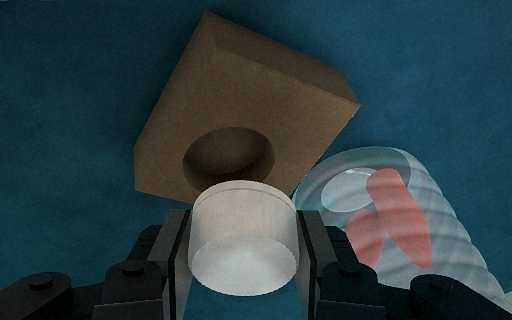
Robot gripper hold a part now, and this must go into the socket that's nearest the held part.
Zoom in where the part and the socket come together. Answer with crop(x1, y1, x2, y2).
crop(140, 50, 380, 290)
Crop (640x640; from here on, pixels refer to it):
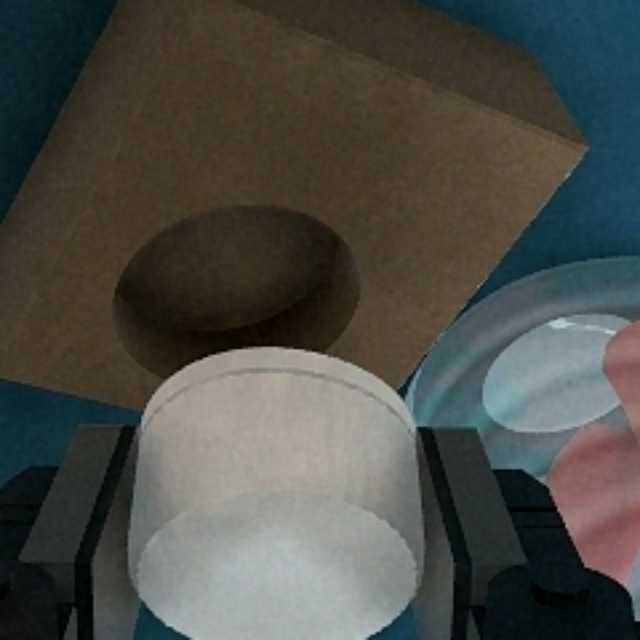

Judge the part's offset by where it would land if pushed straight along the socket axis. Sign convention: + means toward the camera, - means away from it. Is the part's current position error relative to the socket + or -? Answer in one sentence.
The error is +.

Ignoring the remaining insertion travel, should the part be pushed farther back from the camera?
Yes.

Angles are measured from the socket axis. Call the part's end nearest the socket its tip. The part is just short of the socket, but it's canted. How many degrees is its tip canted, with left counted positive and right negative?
-11°

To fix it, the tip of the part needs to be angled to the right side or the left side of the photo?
It needs to be angled to the left side.

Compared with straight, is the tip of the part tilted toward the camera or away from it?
The tip is tilted 2° away from the camera.

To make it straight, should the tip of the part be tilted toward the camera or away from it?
The tip should be tilted 2° toward the camera.
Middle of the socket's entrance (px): (238,301)
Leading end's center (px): (278,437)
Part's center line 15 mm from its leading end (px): (277,539)
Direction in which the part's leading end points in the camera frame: [-0.01, -0.67, 0.74]
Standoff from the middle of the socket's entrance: 26.6 mm
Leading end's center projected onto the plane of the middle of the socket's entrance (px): (240,289)
